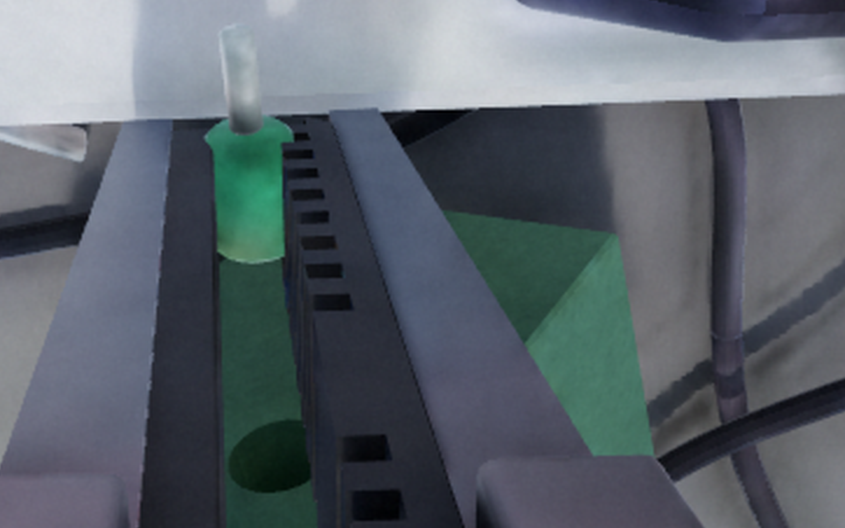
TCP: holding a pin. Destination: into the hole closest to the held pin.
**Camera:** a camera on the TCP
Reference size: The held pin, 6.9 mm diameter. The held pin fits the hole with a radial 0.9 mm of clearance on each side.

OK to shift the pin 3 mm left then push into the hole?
Not yet. Tilt the pin's tail end 10° left, pivoting on its leading end. Then make that move, and guide it straight in.

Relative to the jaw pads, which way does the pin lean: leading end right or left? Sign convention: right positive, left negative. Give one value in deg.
4

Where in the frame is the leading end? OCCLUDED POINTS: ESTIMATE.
(258, 243)

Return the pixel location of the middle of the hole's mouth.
(279, 455)

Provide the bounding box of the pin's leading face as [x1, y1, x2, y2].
[211, 220, 305, 267]

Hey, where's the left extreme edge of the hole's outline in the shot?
(228, 471)

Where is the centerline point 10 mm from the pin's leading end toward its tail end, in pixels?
(245, 118)

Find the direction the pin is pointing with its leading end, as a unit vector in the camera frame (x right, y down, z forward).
[0.13, 0.88, 0.45]

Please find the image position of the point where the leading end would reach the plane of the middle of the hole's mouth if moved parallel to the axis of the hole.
(321, 444)
